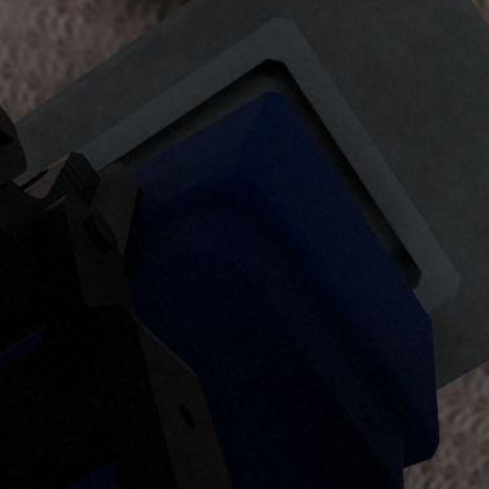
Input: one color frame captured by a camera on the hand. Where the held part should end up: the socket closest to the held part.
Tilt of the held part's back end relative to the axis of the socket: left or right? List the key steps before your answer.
Leading end at x=231, y=274
30 mm back along its center line: x=200, y=360
If it were straight, that would be at x=226, y=332
The difference has a component of 23.3 px left
At about 5.82 px/mm, that's 23.3 / 5.82 = 4.0 mm
Its back end leans asin(4.0 / 30) = 8° that way, so its leading end points right
Final answer: left
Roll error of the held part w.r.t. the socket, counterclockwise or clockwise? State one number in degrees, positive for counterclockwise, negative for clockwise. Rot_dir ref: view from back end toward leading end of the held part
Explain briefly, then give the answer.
Across its leading end, its midline runs from x=150, y=158 to x=307, y=382
Matched to the socket, that would run from x=147, y=159 to x=309, y=380
So it's rolled about 1° clockwise
Final answer: -1
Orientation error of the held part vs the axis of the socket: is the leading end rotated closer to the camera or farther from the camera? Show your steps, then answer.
Leading end at x=231, y=274
30 mm back along its center line: x=200, y=360
If it were straight, that would be at x=226, y=332
The difference has a component of 32.6 px farther from the camera
At about 5.44 px/mm, that's 32.6 / 5.44 = 6.0 mm
Its back end leans asin(6.0 / 30) = 12° that way, so its leading end points closer to the camera
Final answer: closer
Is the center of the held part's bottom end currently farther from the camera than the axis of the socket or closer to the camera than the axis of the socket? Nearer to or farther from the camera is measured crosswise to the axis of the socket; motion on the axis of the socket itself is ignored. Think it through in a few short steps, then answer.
Leading end at x=231, y=274, socket at x=233, y=245
Gap along the axis ≈ 16.4 mm
Pushed straight in, it lands at x=233, y=250
Its miss has a component of 4.7 px farther from the camera
Scale that way ≈ 4.27 px/mm
Offset = 4.7 / 4.27 = 1.1 mm
Final answer: farther
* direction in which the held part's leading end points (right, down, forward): [0.20, -0.38, 0.91]
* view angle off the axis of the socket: 17 deg
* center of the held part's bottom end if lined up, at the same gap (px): x=231, y=269
